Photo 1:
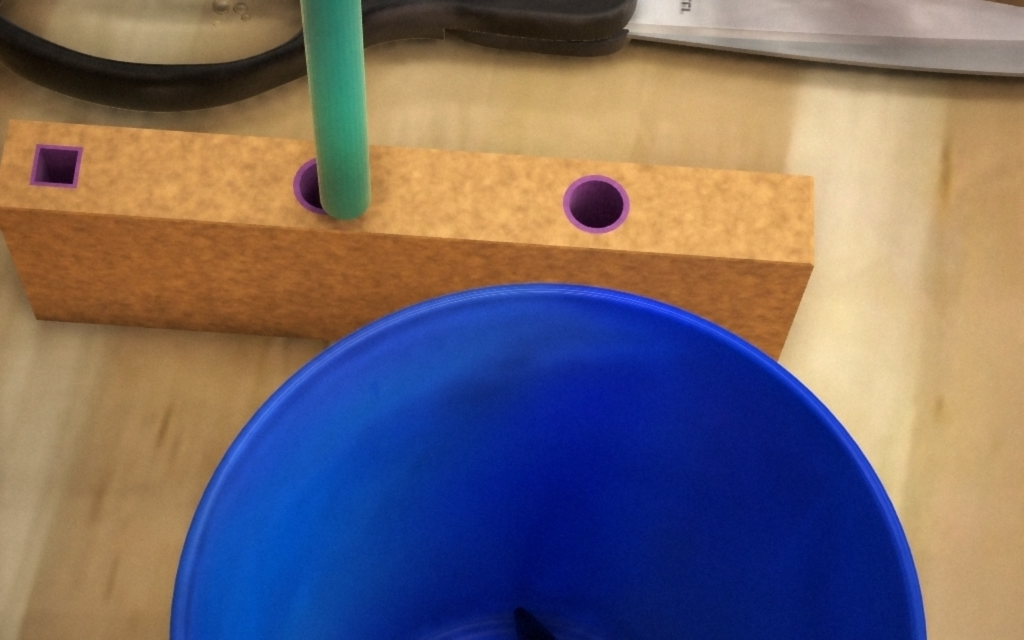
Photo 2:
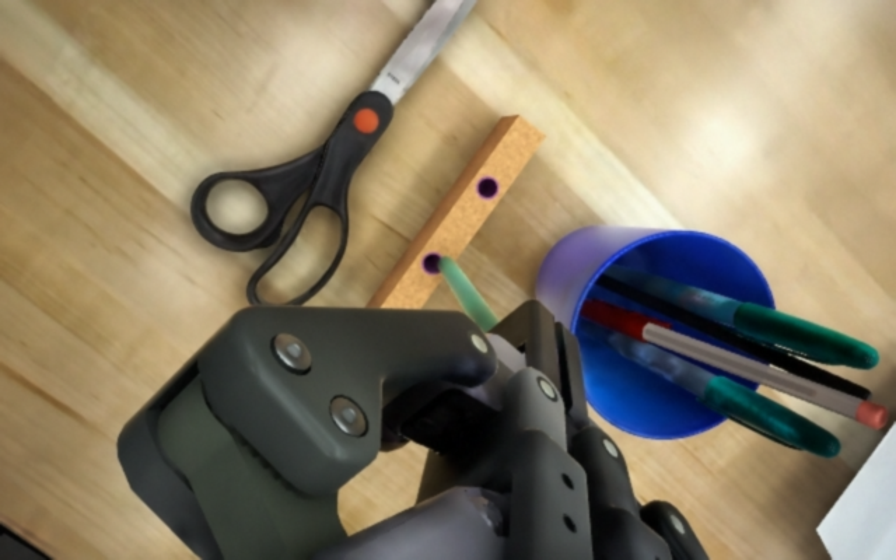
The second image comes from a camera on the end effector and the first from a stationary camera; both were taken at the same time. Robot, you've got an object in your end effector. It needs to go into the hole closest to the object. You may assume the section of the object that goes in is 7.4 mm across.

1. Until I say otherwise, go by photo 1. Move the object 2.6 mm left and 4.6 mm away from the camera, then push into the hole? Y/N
Yes. It's already straight, so go ahead.
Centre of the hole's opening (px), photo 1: (326, 185)
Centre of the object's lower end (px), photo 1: (345, 202)
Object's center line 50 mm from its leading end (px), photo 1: (332, 14)
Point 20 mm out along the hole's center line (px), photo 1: (320, 116)
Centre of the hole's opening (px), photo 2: (432, 263)
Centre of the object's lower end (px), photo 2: (445, 263)
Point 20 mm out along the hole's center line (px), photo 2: (437, 272)
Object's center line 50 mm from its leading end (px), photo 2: (462, 288)
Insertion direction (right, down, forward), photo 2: [-0.12, -0.19, 0.97]
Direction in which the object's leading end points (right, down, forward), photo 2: [-0.13, -0.20, 0.97]
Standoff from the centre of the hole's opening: 2.7 mm
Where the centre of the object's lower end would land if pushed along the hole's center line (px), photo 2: (445, 262)
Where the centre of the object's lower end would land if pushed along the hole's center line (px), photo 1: (346, 211)
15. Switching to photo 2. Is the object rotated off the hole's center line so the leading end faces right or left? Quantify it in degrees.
0 degrees
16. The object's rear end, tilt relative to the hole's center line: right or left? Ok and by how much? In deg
0 degrees
